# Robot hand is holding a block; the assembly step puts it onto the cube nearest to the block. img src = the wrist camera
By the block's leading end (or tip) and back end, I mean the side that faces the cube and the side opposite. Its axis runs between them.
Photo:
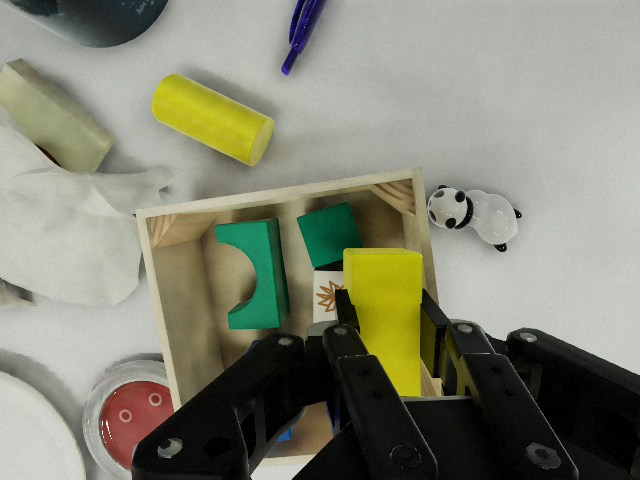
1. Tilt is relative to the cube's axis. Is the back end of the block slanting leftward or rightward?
It slants rightward.
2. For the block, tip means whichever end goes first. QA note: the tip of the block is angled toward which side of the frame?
Left
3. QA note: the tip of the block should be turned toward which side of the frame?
Right
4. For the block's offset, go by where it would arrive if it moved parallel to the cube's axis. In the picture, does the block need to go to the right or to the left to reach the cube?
It needs to go to the left.
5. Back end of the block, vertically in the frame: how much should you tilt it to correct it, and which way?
3°, down
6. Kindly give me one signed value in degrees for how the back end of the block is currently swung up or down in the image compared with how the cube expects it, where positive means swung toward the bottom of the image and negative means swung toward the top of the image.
-3°
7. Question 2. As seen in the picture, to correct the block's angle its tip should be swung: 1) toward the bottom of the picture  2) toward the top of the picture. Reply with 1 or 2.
2
